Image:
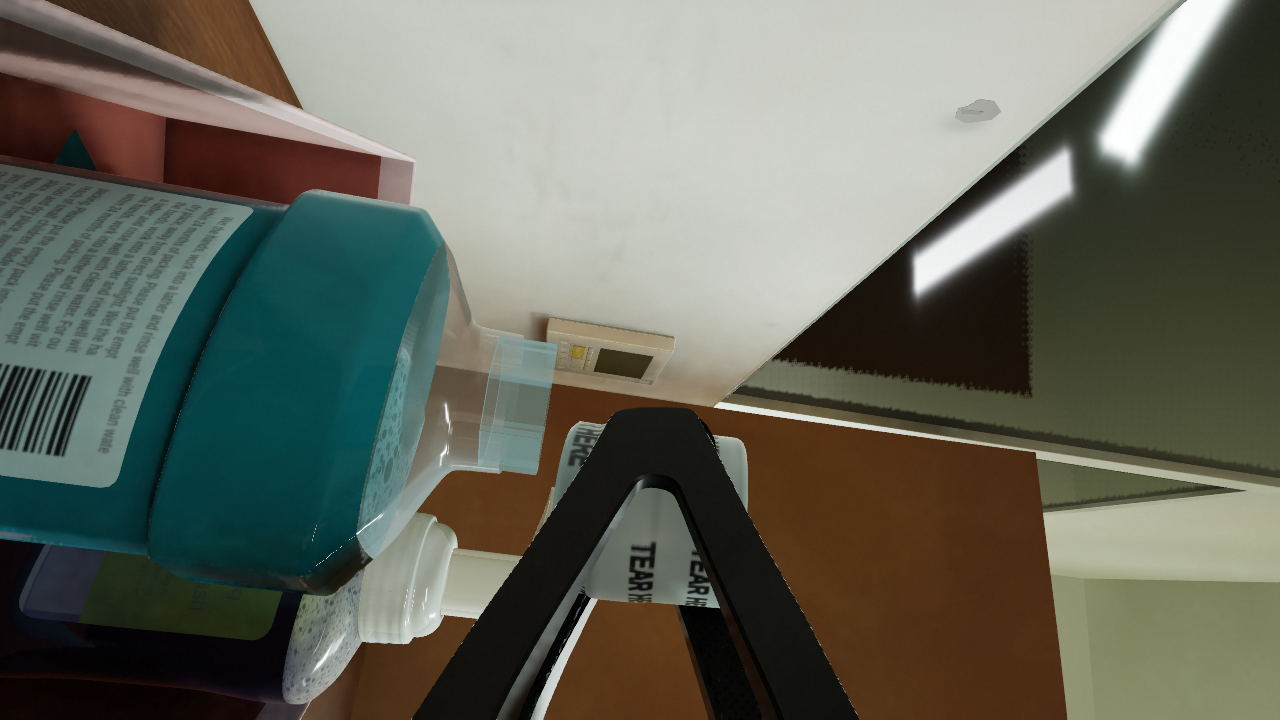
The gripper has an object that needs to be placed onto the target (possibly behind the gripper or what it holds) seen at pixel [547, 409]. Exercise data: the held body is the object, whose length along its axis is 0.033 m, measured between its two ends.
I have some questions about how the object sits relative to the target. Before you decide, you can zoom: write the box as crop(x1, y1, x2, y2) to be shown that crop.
crop(240, 100, 860, 720)
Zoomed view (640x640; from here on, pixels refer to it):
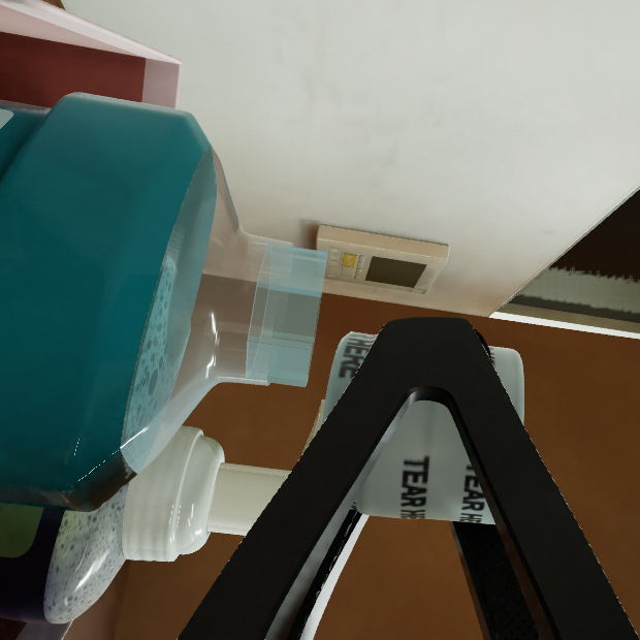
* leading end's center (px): (336, 417)
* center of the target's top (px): (317, 319)
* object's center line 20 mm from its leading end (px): (444, 428)
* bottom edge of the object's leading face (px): (326, 506)
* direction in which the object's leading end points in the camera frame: [-0.99, -0.09, 0.06]
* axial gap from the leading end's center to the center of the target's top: 6.3 mm
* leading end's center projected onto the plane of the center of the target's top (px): (302, 412)
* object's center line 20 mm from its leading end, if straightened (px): (442, 430)
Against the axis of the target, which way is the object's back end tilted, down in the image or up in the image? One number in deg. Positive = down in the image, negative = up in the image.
-2
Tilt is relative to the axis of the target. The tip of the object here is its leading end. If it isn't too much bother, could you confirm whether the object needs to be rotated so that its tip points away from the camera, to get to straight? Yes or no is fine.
No
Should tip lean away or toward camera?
toward
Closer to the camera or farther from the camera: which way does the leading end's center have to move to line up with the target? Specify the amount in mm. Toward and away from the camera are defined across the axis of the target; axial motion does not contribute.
Unclear from this view: somewhere between 8.0 mm closer and 4.0 mm farther. A closer look or another angle would help.
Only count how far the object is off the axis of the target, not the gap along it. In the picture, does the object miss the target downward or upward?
It misses downward in the picture.
